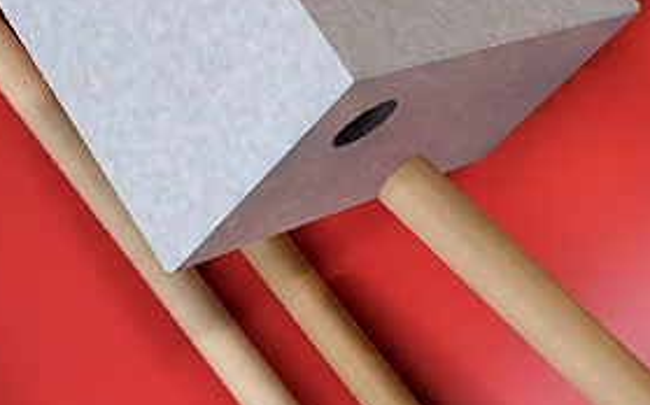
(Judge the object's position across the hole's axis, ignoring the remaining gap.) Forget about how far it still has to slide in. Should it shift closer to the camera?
Yes

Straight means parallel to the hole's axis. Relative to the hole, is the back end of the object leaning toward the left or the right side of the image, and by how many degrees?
Toward the right side, 11 degrees
